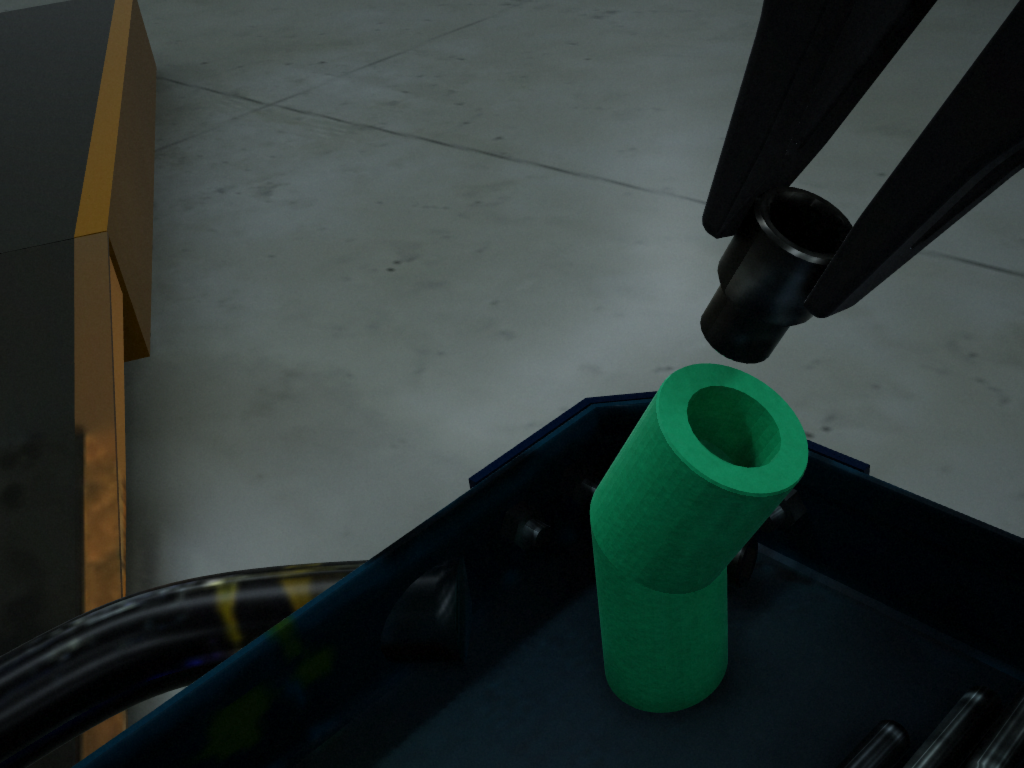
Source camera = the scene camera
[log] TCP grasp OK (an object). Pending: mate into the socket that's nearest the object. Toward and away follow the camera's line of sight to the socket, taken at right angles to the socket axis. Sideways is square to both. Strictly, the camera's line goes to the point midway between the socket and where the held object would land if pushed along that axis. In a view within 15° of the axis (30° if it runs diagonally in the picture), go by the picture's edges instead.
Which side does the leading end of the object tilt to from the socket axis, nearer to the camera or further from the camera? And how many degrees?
further, 1 degree
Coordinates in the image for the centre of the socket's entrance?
[734, 425]
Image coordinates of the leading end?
[734, 336]
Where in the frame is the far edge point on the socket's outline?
[752, 397]
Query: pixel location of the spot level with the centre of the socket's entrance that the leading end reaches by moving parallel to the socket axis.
[685, 410]
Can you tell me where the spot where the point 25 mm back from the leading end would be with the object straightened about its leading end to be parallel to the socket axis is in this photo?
[810, 222]
